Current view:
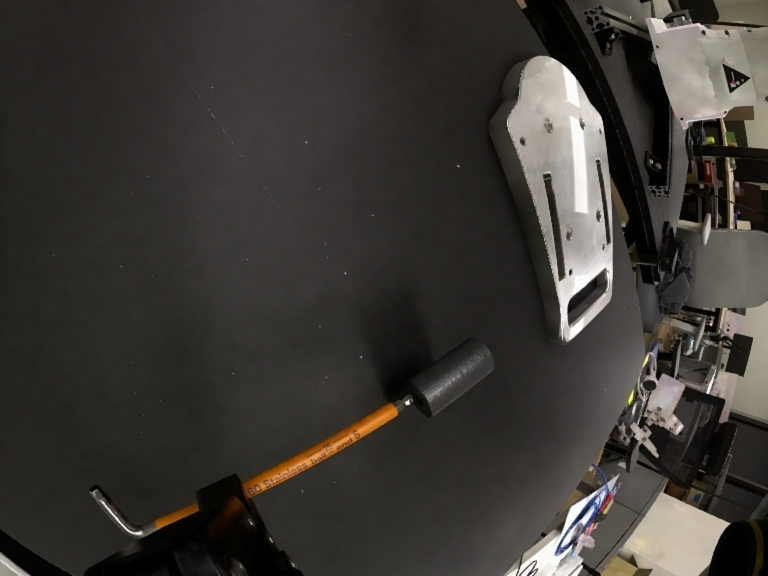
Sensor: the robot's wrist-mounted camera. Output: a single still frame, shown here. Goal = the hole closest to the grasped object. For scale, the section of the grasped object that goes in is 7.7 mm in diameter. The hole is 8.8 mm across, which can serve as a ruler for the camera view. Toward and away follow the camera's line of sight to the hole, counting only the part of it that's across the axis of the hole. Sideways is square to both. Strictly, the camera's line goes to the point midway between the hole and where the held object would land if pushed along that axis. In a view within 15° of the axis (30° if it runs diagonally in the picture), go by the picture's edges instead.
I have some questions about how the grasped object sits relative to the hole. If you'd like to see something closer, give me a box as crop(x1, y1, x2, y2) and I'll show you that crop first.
crop(360, 340, 460, 440)
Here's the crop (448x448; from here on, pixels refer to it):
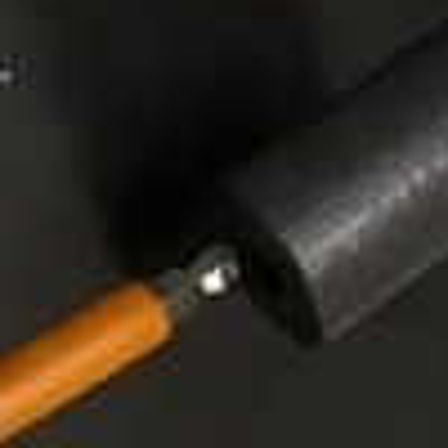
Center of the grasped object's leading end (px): (229, 258)
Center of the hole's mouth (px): (260, 267)
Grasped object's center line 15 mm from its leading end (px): (126, 323)
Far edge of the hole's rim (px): (251, 273)
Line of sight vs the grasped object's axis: 65°
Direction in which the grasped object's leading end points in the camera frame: [0.80, -0.34, 0.50]
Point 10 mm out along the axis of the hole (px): (190, 314)
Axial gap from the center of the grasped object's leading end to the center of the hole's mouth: 3 mm
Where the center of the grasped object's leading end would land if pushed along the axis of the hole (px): (248, 245)

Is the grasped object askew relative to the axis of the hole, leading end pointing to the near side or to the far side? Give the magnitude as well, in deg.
10° to the far side
